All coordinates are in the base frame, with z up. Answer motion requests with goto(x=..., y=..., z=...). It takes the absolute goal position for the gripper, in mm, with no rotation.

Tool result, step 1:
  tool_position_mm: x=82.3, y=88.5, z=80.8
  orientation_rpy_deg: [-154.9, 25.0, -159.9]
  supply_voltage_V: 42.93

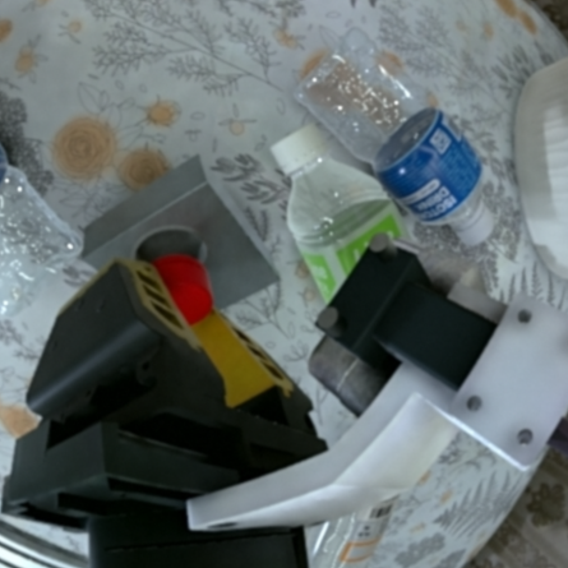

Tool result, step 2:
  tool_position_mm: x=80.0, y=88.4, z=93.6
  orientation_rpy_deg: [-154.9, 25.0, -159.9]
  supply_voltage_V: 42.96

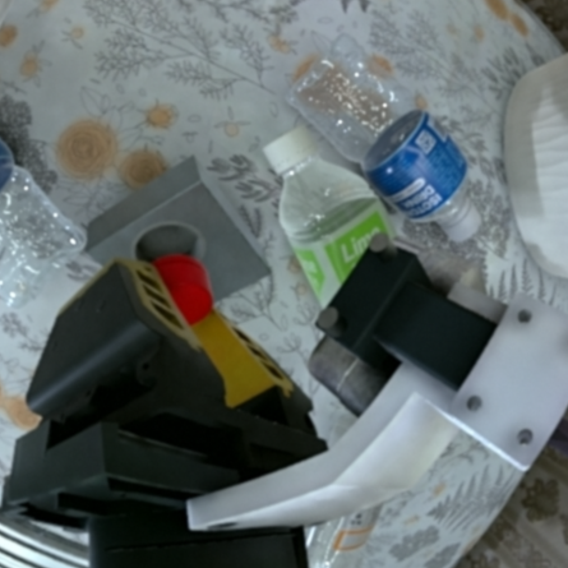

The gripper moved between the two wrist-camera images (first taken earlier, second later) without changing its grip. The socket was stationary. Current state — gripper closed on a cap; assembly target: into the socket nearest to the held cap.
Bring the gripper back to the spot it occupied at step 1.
goto(x=82.3, y=88.5, z=80.8)
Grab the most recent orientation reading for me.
[-154.9, 25.0, -159.9]
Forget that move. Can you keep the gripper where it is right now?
goto(x=80.0, y=88.4, z=93.6)
